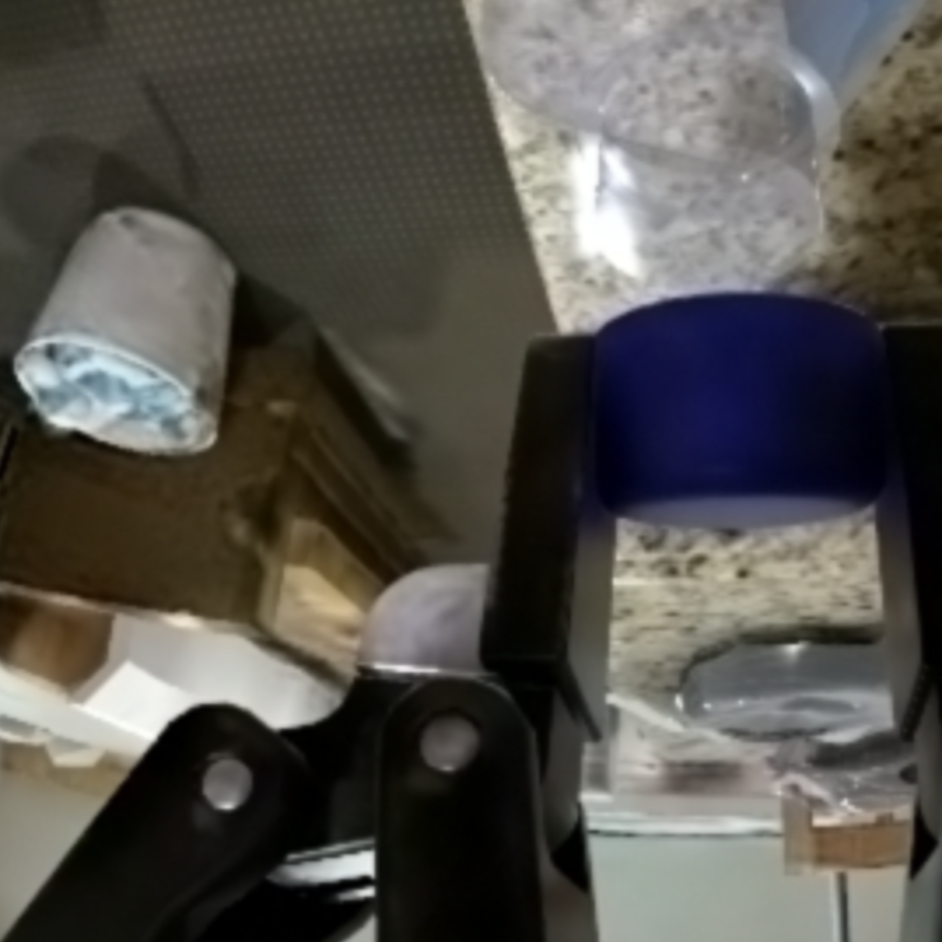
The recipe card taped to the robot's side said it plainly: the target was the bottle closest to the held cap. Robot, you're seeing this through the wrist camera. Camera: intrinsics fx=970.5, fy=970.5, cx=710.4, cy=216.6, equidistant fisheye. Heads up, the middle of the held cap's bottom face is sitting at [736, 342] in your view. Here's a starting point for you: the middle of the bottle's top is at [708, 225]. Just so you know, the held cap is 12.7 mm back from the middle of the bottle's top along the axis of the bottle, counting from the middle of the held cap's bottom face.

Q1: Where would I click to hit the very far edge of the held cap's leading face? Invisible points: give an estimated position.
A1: [736, 382]
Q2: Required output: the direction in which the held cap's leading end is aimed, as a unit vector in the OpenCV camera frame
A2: [-0.02, -0.90, 0.43]
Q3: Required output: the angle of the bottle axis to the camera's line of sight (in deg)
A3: 50°
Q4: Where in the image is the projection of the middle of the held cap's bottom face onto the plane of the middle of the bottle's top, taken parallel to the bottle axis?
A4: [733, 249]
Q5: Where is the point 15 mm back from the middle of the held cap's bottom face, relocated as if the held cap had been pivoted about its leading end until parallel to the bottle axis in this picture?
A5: [741, 470]
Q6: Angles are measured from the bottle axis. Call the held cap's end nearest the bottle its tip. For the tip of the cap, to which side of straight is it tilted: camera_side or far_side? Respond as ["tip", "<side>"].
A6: ["tip", "camera_side"]
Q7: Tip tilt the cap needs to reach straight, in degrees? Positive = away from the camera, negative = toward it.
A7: +15°
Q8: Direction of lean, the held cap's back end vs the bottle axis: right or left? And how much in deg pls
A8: 0°
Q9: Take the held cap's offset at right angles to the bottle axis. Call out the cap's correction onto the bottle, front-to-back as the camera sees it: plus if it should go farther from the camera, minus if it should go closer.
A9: -4.4 mm
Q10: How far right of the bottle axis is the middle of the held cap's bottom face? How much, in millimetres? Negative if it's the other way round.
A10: 2.7
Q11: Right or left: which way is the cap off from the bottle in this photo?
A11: It's off to the right.
